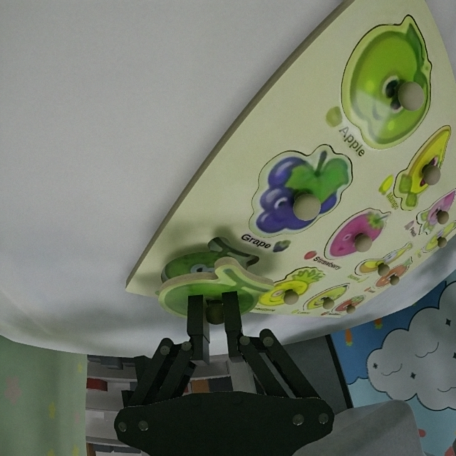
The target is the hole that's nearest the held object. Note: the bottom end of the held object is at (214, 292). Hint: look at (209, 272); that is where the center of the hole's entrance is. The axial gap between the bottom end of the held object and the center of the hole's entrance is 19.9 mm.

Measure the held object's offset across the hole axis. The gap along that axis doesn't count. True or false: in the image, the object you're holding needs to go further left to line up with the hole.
True
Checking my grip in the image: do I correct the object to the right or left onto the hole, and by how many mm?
Left, 1.0 mm
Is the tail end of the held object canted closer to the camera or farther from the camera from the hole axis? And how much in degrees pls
1° closer
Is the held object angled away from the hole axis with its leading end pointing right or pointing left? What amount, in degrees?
5° right
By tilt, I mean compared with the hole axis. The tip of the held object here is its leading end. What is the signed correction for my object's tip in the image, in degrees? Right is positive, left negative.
-5°
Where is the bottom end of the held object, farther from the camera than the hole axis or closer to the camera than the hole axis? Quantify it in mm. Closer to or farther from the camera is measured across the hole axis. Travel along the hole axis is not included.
11.8 mm closer
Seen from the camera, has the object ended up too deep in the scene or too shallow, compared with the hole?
Too shallow
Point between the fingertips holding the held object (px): (215, 299)
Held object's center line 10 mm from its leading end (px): (215, 310)
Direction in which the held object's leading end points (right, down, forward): [-0.08, -0.73, 0.68]
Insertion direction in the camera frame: [-0.17, -0.73, 0.67]
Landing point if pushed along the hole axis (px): (210, 261)
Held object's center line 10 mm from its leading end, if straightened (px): (217, 310)
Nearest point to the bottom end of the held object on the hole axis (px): (214, 302)
